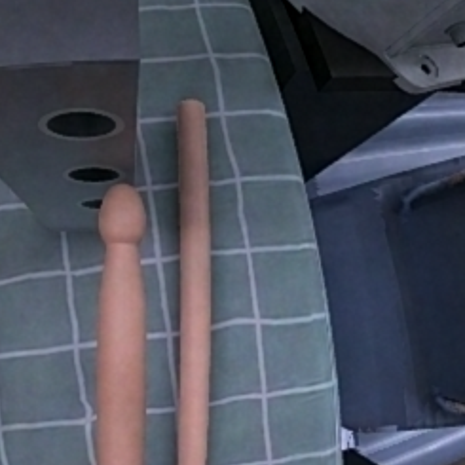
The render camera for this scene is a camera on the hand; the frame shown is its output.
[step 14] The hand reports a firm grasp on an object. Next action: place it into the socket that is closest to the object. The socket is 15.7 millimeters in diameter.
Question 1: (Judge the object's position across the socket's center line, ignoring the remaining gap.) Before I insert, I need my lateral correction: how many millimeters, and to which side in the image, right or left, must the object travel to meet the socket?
8.6 mm, left
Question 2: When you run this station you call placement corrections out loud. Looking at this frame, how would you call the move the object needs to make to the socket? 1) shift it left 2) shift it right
1
